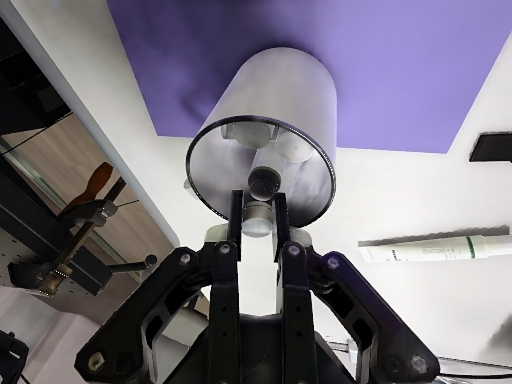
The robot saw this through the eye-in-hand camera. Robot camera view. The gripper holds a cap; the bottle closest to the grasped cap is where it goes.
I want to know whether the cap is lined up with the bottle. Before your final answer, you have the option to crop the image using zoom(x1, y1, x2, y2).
zoom(210, 160, 310, 260)
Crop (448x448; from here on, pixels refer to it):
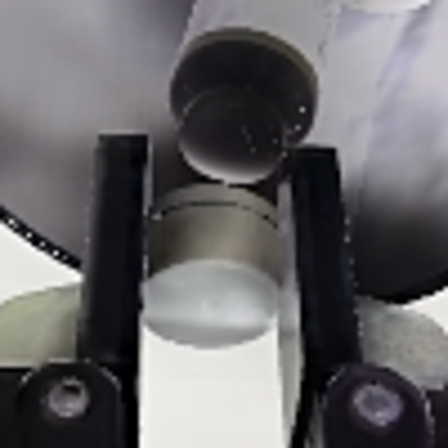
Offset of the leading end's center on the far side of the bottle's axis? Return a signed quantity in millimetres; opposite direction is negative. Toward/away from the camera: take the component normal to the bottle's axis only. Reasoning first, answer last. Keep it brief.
Leading end at (209, 231), bottle at (229, 146)
Gap along the axis ≈ 16.1 mm
Pushed straight on, it lands at (231, 154)
Its miss has a component of 6.5 px further from the camera
Scale that way ≈ 4.47 px/mm
Offset = 6.5 / 4.47 = 1.5 mm
Final answer: +1.5
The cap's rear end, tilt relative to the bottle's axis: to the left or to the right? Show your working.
Leading end at (209, 231)
10 mm back along its center line: (210, 287)
If it were straight, that would be at (195, 285)
The difference has a component of 15.2 px to the right
At about 7.18 px/mm, that's 15.2 / 7.18 = 2.1 mm
Its rear end leans asin(2.1 / 10) = 12° that way, so its leading end points to the left
Final answer: Right
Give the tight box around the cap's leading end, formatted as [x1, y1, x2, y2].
[135, 182, 284, 276]
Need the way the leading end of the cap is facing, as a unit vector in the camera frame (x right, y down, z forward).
[0.00, -0.73, 0.69]
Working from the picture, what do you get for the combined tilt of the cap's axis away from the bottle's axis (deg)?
12°
